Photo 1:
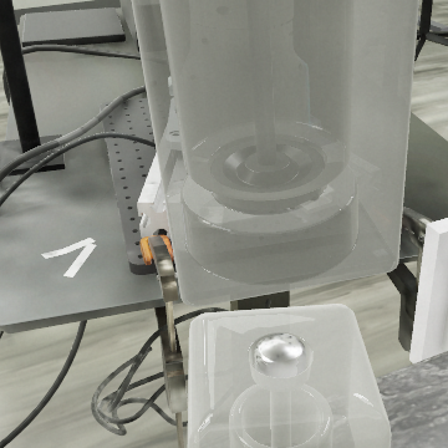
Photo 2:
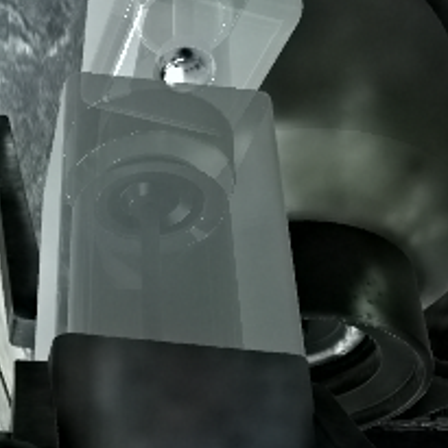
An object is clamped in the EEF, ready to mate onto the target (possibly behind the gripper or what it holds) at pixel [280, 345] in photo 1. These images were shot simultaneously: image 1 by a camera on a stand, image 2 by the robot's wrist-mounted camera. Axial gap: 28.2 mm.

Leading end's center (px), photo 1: [271, 228]
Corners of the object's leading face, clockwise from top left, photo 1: [163, 193], [337, 166], [403, 272], [183, 312]
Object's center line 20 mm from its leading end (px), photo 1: [266, 154]
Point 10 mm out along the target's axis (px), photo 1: [280, 313]
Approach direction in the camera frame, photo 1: [0.02, 0.85, 0.52]
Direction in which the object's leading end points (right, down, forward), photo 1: [0.06, 0.82, 0.57]
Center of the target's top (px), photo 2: [184, 78]
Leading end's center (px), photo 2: [147, 149]
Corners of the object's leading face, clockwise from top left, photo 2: [66, 67], [275, 89], [214, 216], [41, 199]
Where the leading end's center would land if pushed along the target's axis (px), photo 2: [149, 73]
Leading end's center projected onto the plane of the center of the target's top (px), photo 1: [272, 321]

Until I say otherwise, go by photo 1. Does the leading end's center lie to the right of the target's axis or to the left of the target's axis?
Left

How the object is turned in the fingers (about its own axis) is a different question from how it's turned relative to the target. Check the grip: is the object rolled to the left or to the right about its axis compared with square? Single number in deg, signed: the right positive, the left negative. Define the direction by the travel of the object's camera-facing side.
-3

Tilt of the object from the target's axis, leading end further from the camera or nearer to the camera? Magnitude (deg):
3° further

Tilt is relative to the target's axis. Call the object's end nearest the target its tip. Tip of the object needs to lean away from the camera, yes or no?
No

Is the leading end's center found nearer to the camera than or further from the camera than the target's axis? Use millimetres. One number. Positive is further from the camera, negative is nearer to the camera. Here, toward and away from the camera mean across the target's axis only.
+9

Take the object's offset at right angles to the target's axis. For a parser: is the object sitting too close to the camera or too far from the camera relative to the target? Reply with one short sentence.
It is too far from the camera.

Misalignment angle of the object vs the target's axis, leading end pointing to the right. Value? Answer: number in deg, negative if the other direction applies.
+2

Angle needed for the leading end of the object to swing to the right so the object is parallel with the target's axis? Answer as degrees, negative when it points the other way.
-2

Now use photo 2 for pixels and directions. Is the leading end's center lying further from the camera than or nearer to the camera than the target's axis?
Nearer
